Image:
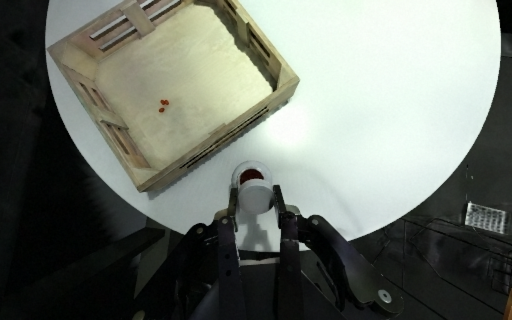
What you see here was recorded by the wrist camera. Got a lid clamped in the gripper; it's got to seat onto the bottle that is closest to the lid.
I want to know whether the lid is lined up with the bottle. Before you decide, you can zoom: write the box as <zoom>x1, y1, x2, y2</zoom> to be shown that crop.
<zoom>200, 130, 300, 230</zoom>
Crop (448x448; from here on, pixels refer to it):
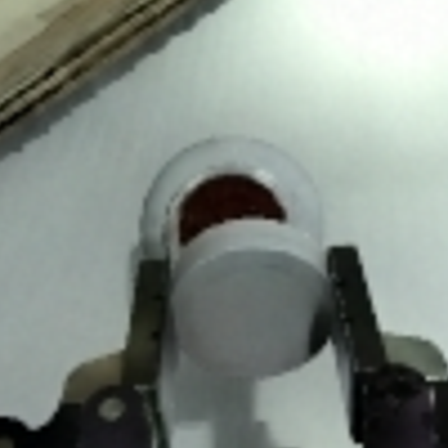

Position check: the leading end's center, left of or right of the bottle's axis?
Right

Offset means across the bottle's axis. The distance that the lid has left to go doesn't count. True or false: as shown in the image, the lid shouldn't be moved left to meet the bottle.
False

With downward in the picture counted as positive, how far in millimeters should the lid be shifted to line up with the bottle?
-12 mm

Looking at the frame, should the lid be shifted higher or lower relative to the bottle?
Higher

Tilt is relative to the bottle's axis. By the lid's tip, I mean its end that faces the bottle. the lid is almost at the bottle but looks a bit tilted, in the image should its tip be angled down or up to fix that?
its tip should be angled down.

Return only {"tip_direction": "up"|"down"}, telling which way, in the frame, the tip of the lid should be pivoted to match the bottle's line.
{"tip_direction": "down"}
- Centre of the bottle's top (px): (230, 232)
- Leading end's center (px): (251, 286)
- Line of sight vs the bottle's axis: 3.5 degrees
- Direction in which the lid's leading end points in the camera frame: [-0.03, -0.45, 0.89]
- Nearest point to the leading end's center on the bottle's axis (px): (228, 235)
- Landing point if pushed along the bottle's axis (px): (251, 279)
